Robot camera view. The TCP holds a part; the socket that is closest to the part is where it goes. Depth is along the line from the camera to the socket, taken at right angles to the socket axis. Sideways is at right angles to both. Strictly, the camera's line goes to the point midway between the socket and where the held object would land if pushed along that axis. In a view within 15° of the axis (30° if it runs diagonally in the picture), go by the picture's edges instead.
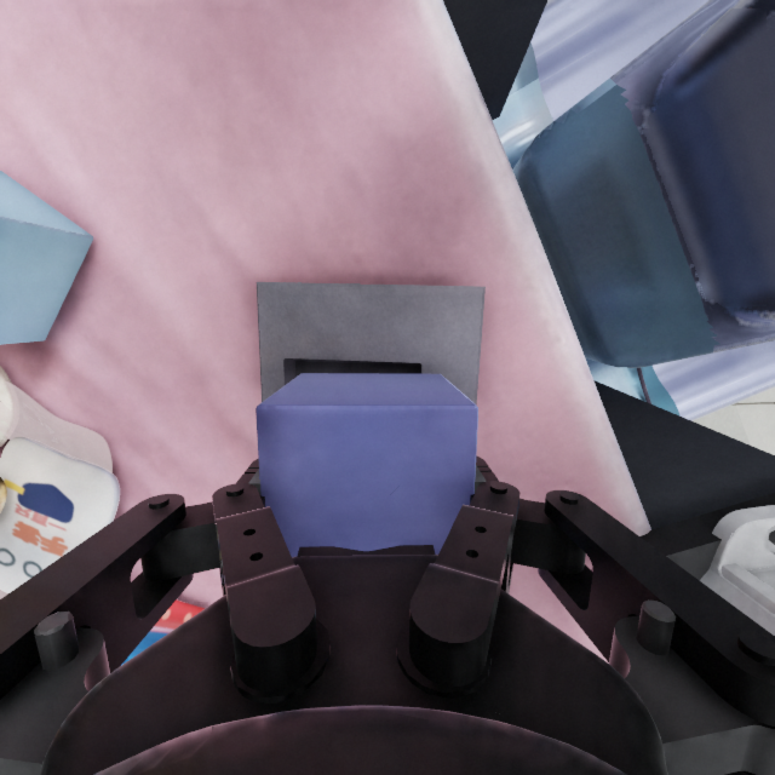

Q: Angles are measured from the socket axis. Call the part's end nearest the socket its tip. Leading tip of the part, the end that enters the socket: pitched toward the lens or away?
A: Away

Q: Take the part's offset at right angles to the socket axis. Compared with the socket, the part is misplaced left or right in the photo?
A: Right

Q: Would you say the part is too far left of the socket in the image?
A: No

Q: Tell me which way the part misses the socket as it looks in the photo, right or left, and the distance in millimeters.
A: Right, 11.7 millimeters

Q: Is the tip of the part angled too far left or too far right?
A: Too far left
